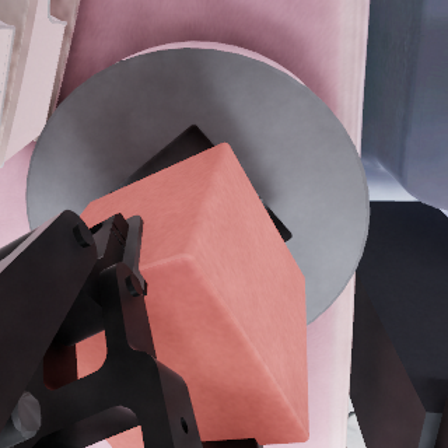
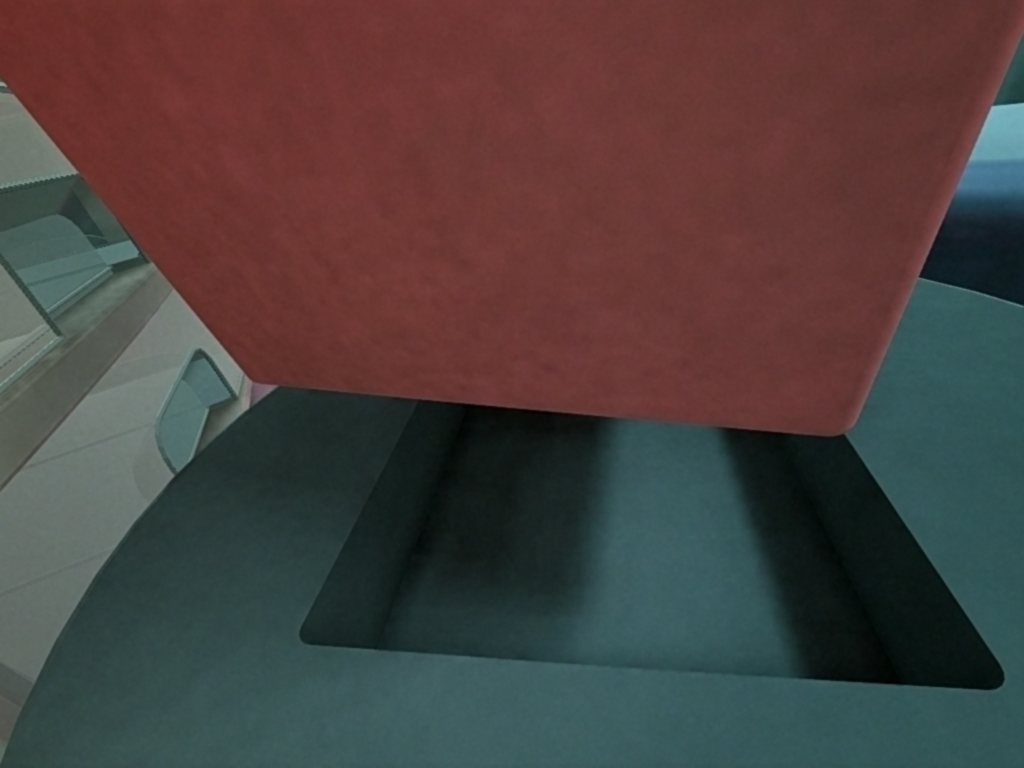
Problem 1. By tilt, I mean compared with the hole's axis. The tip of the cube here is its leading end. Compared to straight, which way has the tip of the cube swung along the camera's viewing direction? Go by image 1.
Toward the camera
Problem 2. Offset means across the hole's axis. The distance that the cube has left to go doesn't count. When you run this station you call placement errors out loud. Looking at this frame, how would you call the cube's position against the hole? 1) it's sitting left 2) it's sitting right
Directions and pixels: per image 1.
2
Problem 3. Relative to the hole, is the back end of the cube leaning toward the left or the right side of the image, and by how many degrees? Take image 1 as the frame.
Toward the left side, 6.3 degrees
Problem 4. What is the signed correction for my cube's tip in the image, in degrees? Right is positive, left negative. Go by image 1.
-6.3°
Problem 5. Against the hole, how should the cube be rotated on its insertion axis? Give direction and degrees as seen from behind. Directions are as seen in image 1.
Anticlockwise 11.5°
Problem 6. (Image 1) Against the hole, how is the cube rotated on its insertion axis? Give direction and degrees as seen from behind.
Clockwise 11.5°
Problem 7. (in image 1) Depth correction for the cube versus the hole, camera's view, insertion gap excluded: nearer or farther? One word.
farther
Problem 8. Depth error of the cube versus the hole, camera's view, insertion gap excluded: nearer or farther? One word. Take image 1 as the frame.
nearer
